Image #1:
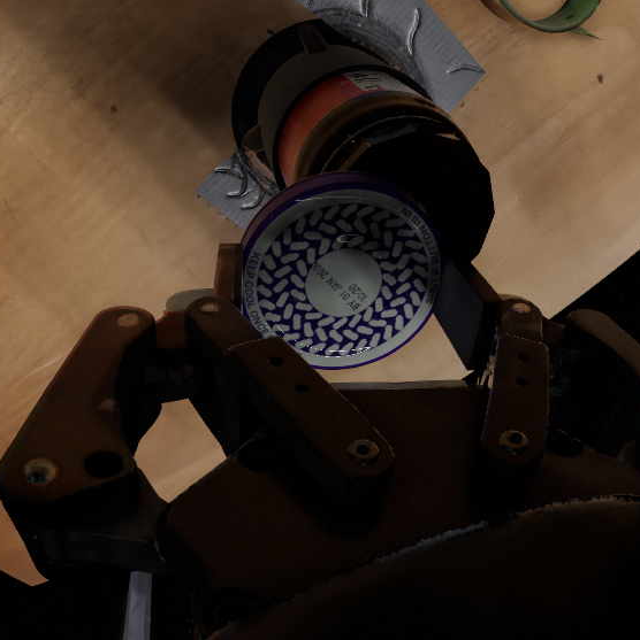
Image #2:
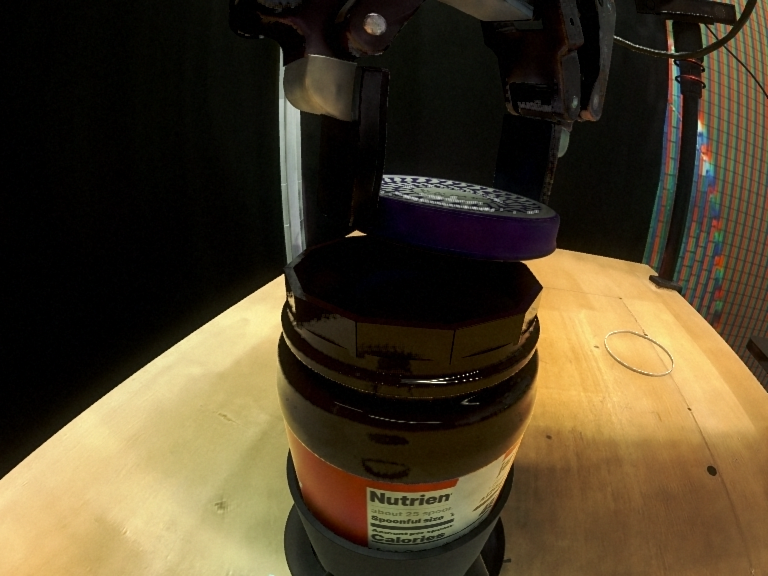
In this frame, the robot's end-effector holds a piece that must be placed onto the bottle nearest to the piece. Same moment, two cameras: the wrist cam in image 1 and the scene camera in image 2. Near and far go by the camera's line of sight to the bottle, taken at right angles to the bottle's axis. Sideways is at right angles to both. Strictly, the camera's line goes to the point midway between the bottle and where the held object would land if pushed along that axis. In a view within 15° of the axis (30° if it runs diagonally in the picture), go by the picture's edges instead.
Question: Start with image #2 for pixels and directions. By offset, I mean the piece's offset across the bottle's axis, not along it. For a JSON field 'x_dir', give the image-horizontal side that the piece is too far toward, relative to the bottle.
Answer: right

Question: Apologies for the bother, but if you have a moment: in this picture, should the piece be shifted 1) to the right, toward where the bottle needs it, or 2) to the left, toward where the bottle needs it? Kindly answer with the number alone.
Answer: 2

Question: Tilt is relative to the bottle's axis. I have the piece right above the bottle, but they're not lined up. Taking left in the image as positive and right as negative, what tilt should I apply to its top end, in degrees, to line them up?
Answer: 4°

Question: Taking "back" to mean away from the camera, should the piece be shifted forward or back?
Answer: forward

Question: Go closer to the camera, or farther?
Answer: Closer.

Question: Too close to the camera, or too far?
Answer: Too far.
